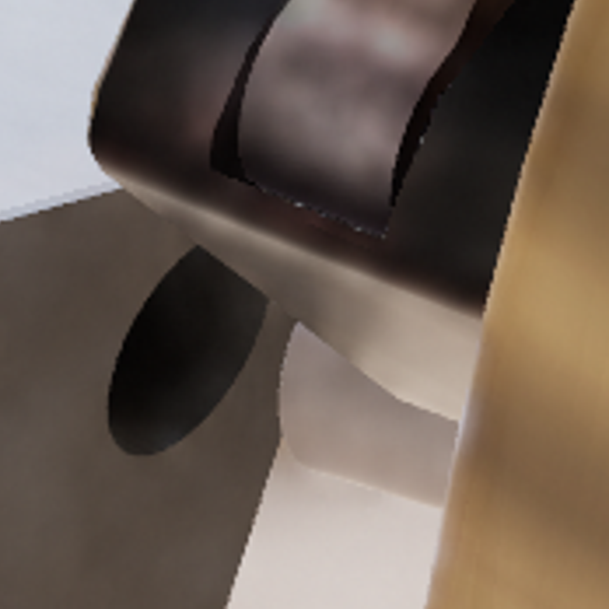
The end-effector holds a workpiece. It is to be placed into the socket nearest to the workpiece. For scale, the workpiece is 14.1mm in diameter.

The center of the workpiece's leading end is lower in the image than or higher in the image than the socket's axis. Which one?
higher
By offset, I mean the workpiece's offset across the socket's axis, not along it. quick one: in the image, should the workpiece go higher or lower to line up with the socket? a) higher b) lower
b
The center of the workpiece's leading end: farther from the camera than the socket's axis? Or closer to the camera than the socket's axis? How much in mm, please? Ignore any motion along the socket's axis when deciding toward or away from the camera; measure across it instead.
closer, 5 mm
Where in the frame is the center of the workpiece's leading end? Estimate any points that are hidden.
(320, 356)
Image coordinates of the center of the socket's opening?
(189, 342)
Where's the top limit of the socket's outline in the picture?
(254, 232)
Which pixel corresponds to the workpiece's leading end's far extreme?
(367, 383)
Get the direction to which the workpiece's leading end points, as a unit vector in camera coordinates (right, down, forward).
[-0.83, -0.26, 0.50]
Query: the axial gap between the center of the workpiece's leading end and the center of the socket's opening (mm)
11 mm
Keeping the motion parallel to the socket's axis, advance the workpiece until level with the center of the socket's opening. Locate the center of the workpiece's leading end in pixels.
(184, 277)
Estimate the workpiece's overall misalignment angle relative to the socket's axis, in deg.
12 degrees
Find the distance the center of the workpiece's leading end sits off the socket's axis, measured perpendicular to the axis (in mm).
6 mm
